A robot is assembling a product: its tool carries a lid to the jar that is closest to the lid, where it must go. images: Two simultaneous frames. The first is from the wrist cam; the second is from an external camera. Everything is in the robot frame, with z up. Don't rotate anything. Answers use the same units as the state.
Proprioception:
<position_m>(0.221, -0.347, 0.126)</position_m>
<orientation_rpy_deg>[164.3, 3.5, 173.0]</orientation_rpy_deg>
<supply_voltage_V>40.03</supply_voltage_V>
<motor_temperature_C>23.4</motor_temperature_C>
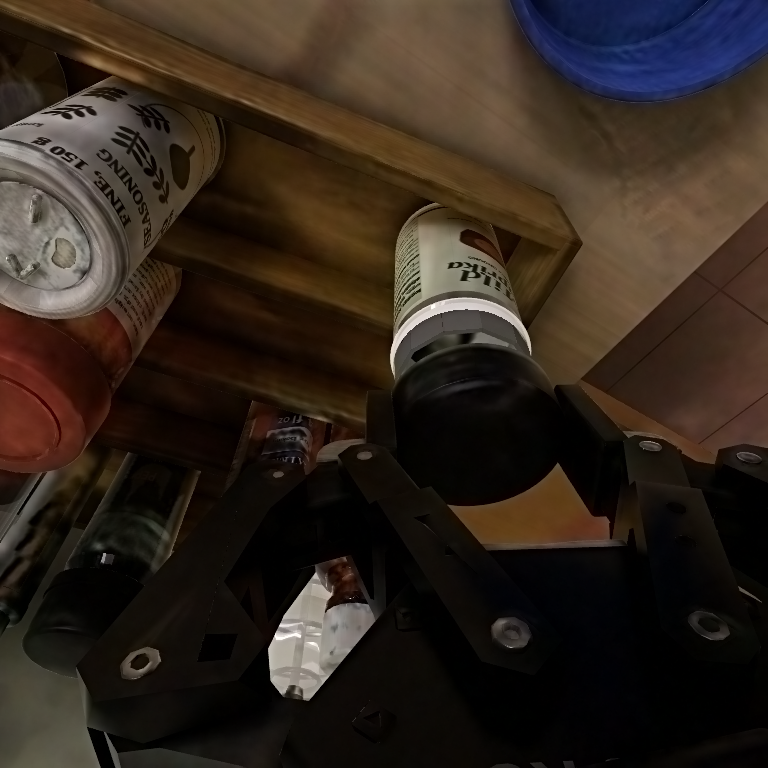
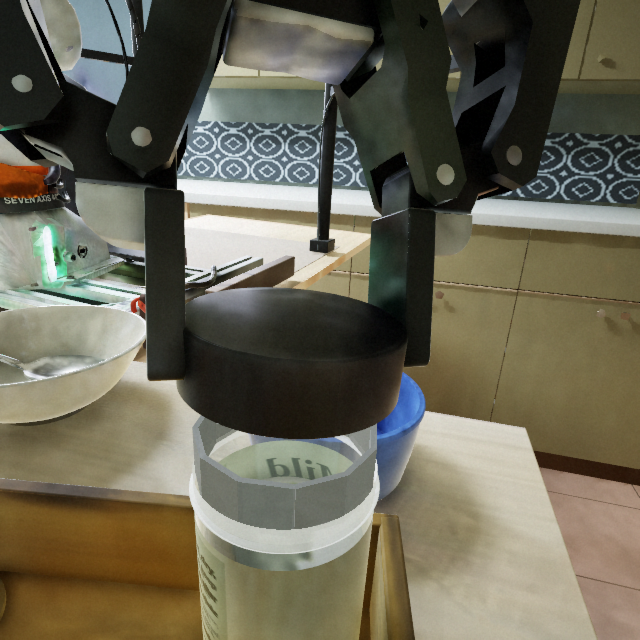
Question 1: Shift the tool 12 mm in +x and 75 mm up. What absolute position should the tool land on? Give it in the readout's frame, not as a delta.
(0.233, -0.347, 0.201)

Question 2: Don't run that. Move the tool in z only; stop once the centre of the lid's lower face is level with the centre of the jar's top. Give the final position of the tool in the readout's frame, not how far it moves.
(0.221, -0.347, 0.113)
